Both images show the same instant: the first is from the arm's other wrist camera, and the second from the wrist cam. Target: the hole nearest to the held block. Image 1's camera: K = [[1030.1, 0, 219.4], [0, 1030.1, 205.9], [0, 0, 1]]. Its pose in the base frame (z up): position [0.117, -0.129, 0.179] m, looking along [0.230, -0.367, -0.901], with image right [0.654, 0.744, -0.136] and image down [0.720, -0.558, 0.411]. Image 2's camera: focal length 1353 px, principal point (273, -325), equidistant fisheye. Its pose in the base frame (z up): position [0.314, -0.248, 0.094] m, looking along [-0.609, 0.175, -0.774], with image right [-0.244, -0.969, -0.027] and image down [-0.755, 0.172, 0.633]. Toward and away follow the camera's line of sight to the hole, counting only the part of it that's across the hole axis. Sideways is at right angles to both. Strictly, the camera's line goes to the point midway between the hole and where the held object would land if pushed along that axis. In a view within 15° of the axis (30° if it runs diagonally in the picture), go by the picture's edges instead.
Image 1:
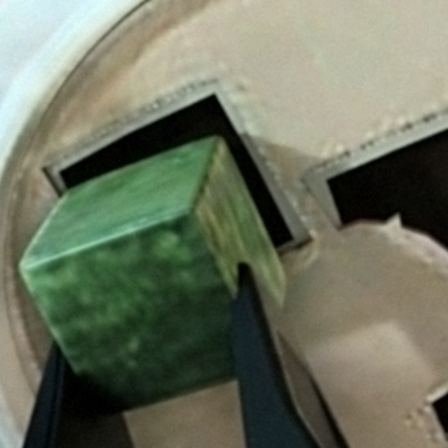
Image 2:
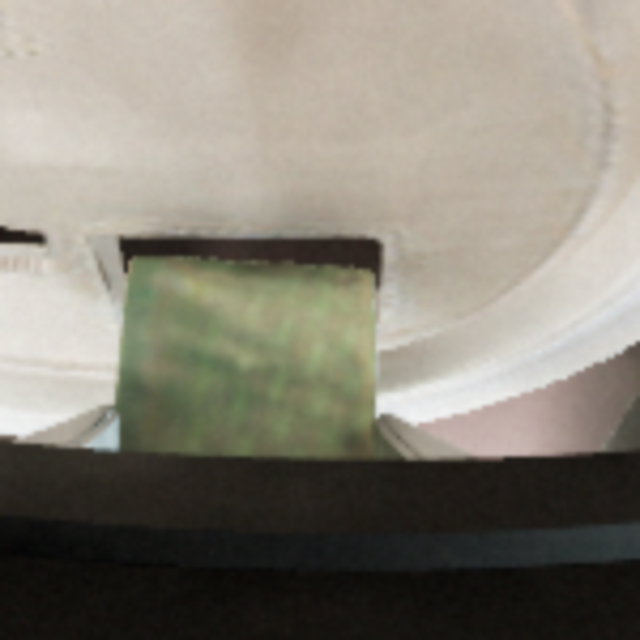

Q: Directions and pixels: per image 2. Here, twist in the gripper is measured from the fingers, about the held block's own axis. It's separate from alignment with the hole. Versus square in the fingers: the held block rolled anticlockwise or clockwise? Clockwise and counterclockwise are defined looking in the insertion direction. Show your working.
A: Across its leading end, its midline runs from (130, 299) to (362, 311)
Square in the fingers, that would run from (130, 300) to (362, 310)
So it's rolled about 2° clockwise
Final answer: clockwise

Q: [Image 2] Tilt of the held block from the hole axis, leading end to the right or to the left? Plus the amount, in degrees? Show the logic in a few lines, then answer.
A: Leading end at (246, 306)
20 mm back along its center line: (240, 450)
If it were straight, that would be at (240, 450)
The difference has a component of 0.2 px to the left
At about 8.29 px/mm, that's 0.2 / 8.29 = 0.0 mm
Its back end leans asin(0.0 / 20) = 0° that way
Final answer: 0 degrees

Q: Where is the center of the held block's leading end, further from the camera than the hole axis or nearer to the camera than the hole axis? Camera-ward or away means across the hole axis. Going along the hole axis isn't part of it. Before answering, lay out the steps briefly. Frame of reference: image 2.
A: Image 2: leading end at (246, 306), hole at (243, 294)
Image 1: leading end at (177, 232), hole at (174, 205)
Let g be the gap along the axis, d the offset away from image 2's camera, and s the offset to the right in image 2
s ≈ 0.4 mm
In image 2 it looks 1.6 mm out along the axis: 0.91 g + 0.41 d = 1.6
In image 1 it looks 4.1 mm out along the axis: 0.45 g - 0.61 d + 0.66 s = 4.1
Solving: g = 3.4 mm, d = -3.7 mm
Final answer: nearer

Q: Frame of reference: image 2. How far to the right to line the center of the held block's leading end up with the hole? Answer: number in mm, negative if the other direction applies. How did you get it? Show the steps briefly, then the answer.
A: Leading end at (246, 306), hole at (243, 294)
Gap along the axis ≈ 3.4 mm
Pushed straight in, it lands at (247, 283)
Its miss has a component of 3.4 px to the right
Scale that way ≈ 7.66 px/mm
Offset = 3.4 / 7.66 = 0.4 mm
Final answer: -0.4

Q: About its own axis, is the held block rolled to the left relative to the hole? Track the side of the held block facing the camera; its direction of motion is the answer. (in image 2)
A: no
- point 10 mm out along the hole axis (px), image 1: (163, 229)
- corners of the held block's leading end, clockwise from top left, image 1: (65, 186), (222, 129), (289, 277), (137, 325)
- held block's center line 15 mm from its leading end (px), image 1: (162, 273)
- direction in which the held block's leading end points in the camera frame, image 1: [0.13, -0.41, 0.90]
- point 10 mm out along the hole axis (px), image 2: (240, 363)
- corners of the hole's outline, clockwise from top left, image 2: (84, 234), (384, 235), (382, 342), (125, 340)
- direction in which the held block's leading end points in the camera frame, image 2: [0.03, -0.63, 0.78]
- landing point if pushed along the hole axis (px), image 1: (181, 223)
